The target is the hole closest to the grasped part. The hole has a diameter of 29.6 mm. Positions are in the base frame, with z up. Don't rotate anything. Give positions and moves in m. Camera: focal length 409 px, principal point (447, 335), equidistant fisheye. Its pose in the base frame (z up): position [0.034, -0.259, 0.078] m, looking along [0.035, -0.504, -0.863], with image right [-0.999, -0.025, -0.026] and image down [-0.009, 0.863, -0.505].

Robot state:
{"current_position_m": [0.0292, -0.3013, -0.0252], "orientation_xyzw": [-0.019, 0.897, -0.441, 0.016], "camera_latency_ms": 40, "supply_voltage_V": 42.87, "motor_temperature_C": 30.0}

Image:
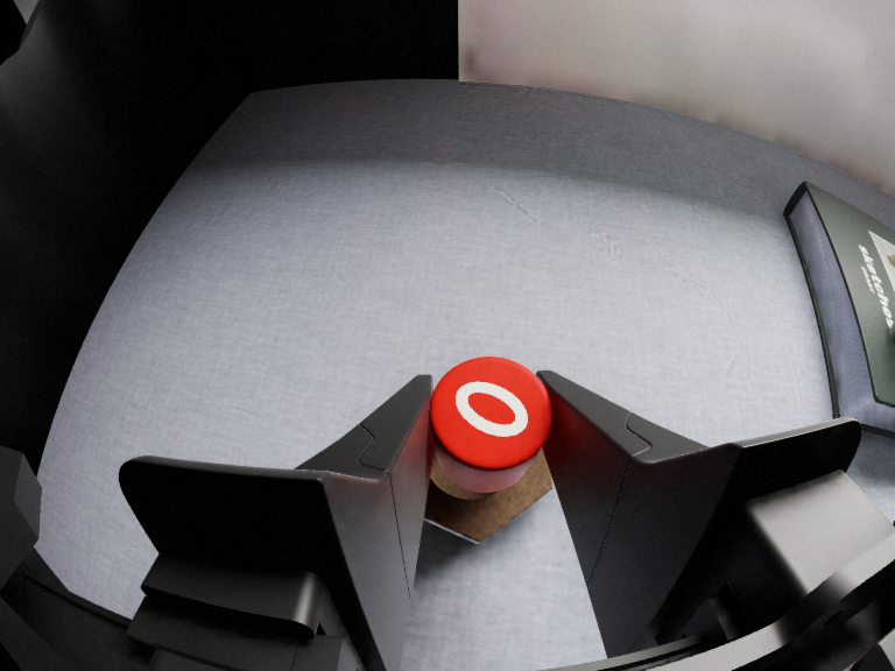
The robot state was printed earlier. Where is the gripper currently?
[0.0292, -0.3013, -0.0252]
